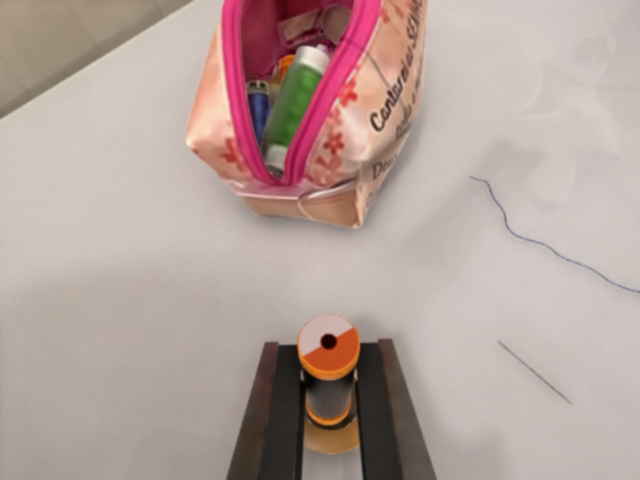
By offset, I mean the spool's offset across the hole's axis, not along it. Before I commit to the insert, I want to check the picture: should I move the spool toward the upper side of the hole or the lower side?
Move it toward the upper side in the picture.
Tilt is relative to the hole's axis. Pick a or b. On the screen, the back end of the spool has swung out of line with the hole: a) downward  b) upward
b
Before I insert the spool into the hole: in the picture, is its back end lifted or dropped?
Lifted
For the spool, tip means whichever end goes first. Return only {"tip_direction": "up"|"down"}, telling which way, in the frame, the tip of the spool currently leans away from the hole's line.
{"tip_direction": "down"}
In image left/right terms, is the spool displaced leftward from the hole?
Yes
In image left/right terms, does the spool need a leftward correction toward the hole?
No
